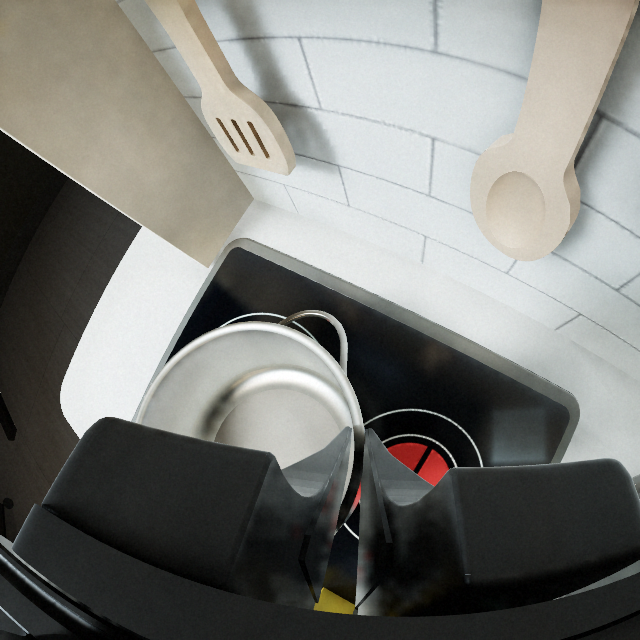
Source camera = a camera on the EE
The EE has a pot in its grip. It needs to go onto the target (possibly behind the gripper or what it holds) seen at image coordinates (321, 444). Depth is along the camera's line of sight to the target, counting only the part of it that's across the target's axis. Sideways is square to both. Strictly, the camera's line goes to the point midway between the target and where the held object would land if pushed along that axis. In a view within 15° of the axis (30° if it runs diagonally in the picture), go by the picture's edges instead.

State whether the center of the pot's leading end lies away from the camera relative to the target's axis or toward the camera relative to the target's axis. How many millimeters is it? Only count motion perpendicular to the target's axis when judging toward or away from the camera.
Away, 24.9 mm
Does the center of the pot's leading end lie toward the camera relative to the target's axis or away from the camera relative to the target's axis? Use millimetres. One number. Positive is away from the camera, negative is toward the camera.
24.9
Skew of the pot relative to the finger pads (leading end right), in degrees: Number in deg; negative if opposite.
12
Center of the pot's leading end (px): [272, 458]
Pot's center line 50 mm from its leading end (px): [226, 444]
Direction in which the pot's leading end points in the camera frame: [0.29, 0.48, 0.83]
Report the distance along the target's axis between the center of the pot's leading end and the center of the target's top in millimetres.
Hard to tell when looking along the axis: probably 8 to 29 mm. A look from the side would help.
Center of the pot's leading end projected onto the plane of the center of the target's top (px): [284, 454]
